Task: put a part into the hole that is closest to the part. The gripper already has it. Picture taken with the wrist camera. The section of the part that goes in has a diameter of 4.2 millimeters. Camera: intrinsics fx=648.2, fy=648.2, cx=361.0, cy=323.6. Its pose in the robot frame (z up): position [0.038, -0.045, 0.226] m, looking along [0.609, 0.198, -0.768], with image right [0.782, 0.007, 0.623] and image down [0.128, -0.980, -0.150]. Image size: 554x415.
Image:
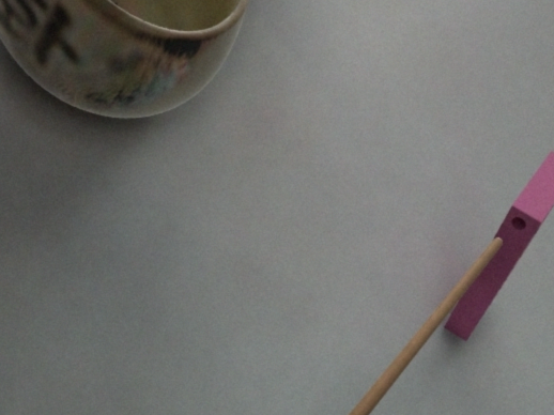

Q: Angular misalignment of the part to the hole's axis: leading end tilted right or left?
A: right
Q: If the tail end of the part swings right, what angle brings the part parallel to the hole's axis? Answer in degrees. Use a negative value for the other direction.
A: 3
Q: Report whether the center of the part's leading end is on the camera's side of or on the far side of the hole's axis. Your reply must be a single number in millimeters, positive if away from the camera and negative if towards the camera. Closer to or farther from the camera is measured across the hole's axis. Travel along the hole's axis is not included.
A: -3
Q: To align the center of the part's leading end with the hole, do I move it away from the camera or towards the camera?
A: away
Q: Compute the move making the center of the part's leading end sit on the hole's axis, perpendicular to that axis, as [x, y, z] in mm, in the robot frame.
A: [2.7, -2.4, -1.6]
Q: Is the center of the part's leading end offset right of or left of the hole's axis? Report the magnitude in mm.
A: left, 2 mm
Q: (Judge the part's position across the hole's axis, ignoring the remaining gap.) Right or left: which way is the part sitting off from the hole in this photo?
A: left
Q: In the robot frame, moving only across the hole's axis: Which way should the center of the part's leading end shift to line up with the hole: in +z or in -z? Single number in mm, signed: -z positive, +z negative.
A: 2
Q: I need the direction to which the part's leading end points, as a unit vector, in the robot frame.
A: [0.61, 0.77, 0.20]
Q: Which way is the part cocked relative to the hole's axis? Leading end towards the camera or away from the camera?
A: towards
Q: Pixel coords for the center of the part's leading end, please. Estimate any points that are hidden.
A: [500, 239]
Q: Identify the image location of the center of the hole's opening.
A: [518, 223]
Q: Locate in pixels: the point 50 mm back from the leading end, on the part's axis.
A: [424, 332]
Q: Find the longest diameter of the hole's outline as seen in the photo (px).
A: 15 px
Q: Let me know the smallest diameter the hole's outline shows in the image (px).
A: 11 px
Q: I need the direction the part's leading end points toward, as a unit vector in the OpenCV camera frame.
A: [0.61, -0.70, 0.37]
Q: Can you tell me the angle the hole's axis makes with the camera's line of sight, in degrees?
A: 41°
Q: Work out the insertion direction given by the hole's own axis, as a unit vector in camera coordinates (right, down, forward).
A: [0.52, -0.65, 0.55]
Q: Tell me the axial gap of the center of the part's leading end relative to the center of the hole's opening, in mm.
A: 17 mm
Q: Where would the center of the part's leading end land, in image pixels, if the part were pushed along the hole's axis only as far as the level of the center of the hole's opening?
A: [517, 215]
